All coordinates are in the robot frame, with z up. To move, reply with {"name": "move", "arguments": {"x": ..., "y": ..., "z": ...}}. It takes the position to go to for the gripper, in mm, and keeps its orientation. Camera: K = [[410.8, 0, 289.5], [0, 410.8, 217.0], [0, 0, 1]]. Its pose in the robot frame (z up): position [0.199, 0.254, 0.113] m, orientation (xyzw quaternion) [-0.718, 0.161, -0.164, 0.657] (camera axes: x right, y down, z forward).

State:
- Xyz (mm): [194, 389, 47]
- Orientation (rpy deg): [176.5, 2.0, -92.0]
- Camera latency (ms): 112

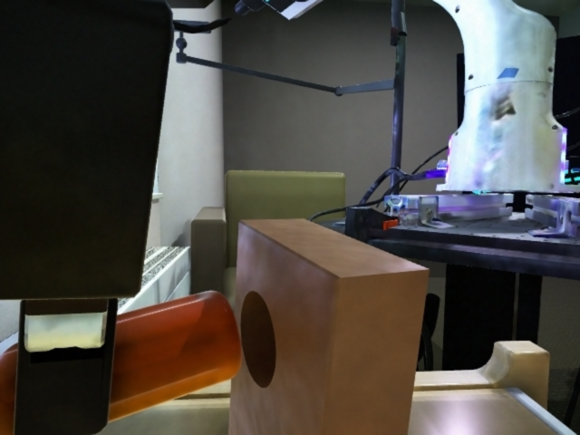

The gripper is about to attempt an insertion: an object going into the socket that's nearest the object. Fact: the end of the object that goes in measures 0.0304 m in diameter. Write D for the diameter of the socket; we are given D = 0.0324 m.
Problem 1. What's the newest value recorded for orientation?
[176.5, 2.0, -92.0]
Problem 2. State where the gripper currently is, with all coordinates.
[194, 389, 47]
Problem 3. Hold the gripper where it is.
{"name": "move", "arguments": {"x": 194, "y": 389, "z": 47}}
